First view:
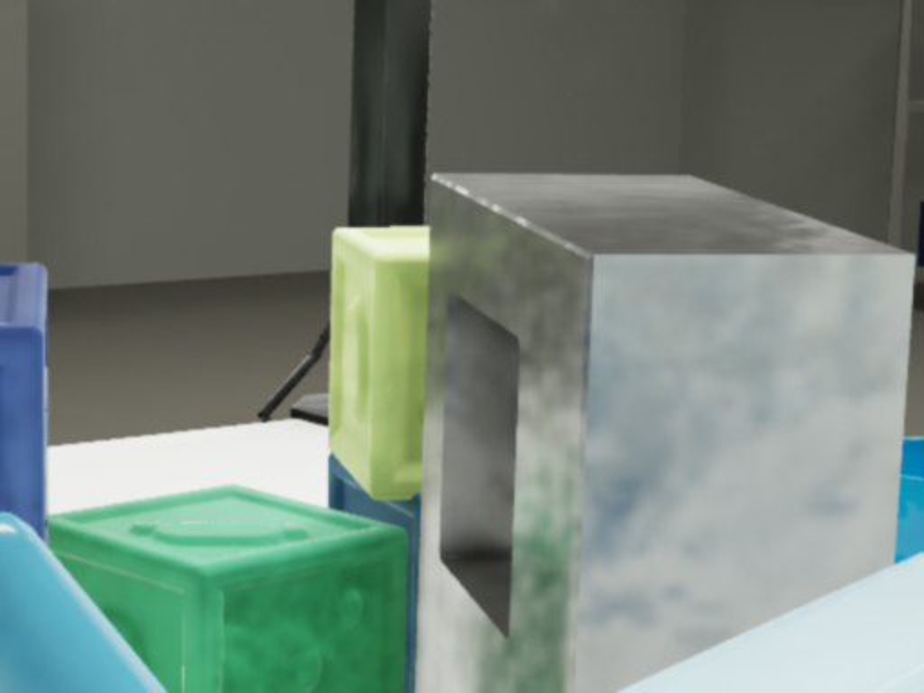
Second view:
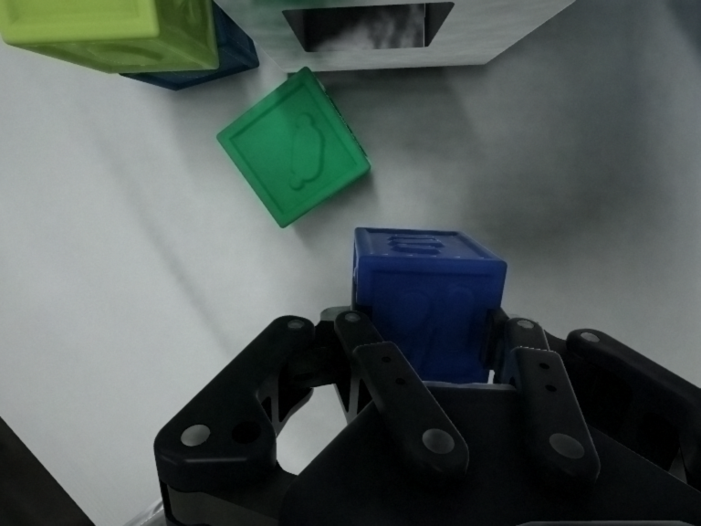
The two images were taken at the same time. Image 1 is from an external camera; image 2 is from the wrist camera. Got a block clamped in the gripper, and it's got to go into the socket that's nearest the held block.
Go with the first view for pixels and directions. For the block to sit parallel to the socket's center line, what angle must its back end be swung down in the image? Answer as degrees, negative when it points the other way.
1

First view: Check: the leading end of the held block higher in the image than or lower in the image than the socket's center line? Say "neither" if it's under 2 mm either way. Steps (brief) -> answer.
Leading end at (46, 446), socket at (476, 456)
Gap along the axis ≈ 80.7 mm
Pushed straight in, it lands at (506, 437)
Its miss has a component of 18.3 px up in the image
Scale that way ≈ 5.5 px/mm
Offset = 18.3 / 5.5 = 3.3 mm
Answer: Higher

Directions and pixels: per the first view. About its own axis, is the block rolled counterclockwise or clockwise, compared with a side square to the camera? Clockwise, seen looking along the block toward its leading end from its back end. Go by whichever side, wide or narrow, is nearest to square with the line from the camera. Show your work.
Across its leading end, its midline runs from (46, 293) to (46, 594)
Square to the camera, that would run from (46, 290) to (46, 603)
So it's rolled about 16° clockwise
Answer: Clockwise

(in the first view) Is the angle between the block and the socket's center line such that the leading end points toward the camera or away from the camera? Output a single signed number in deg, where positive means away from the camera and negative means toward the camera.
-5

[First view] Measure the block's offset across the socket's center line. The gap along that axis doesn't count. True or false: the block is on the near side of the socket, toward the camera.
True

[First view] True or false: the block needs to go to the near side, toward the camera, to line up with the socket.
False

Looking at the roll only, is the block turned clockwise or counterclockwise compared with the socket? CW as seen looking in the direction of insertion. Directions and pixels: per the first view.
Clockwise

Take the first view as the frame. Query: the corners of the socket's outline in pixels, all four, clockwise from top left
(447, 288), (520, 338), (508, 641), (438, 558)

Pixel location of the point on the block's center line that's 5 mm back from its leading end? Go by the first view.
(16, 446)

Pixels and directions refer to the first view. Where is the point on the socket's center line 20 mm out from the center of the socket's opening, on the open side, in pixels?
(371, 458)

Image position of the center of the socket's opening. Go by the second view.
(367, 31)

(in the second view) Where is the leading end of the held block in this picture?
(420, 241)

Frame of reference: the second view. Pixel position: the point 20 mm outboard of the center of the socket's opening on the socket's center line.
(368, 88)

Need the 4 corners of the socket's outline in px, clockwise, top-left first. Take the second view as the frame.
(280, 10), (457, 1), (427, 47), (305, 52)

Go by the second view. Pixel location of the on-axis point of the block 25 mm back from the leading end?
(414, 296)

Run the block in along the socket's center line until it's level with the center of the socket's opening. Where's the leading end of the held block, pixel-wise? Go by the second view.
(424, 22)

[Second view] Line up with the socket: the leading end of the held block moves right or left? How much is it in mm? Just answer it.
21.1 mm left

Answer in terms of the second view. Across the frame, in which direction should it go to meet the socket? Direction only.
left
